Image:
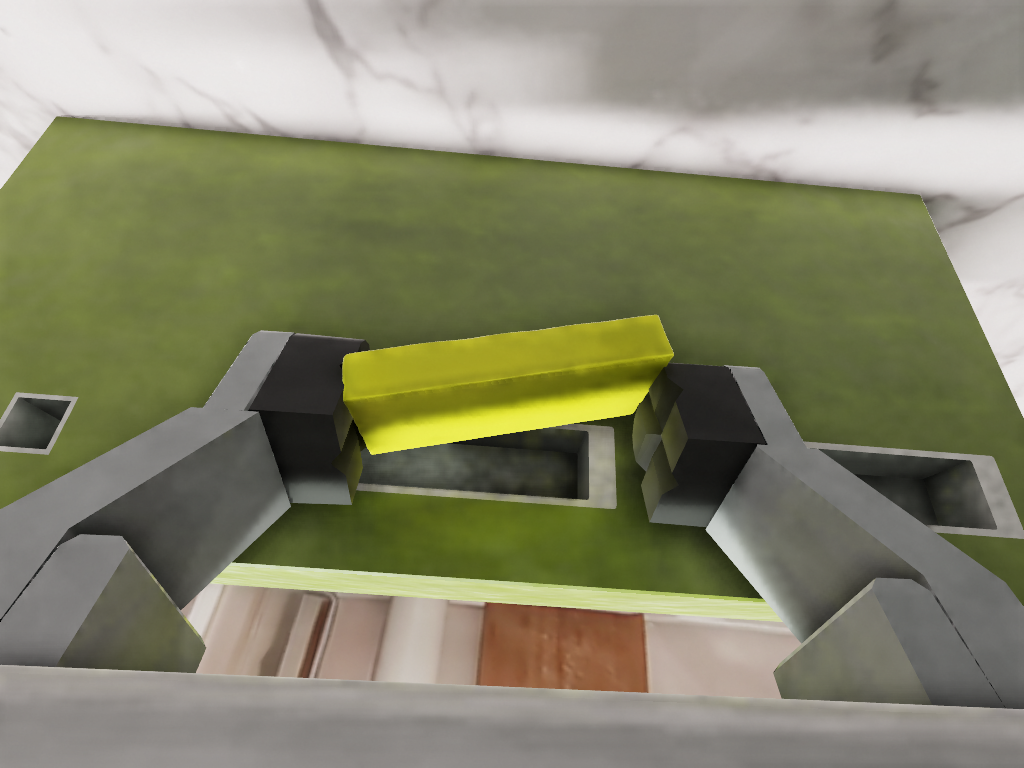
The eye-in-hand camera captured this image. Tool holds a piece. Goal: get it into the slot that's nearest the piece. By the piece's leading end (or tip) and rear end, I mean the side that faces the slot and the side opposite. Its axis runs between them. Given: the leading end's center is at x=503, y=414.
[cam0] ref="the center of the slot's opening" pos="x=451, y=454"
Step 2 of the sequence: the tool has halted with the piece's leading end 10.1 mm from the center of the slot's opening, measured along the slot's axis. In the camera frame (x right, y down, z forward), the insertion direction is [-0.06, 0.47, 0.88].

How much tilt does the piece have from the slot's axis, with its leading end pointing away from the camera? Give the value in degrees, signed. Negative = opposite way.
0.5
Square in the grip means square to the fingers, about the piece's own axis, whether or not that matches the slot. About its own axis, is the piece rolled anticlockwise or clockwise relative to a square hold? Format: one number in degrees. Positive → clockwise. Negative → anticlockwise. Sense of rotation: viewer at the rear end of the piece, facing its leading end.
-13.5
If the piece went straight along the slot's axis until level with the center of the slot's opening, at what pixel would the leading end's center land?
x=501, y=438
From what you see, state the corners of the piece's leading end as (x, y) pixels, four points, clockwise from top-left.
x=367, y=415, x=622, y=378, x=634, y=414, x=370, y=455
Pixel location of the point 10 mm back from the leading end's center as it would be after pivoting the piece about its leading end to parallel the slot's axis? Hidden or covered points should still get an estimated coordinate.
x=506, y=386
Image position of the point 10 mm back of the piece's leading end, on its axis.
x=507, y=386
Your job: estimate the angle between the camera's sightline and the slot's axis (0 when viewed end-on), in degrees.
20.5
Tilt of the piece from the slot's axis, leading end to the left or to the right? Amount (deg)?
0.7 deg left
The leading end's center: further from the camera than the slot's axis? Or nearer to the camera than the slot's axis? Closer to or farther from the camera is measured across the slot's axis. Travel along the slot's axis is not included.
Further
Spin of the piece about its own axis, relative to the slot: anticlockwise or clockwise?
Anticlockwise
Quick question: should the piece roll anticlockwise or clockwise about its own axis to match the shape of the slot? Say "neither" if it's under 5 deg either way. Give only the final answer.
Clockwise
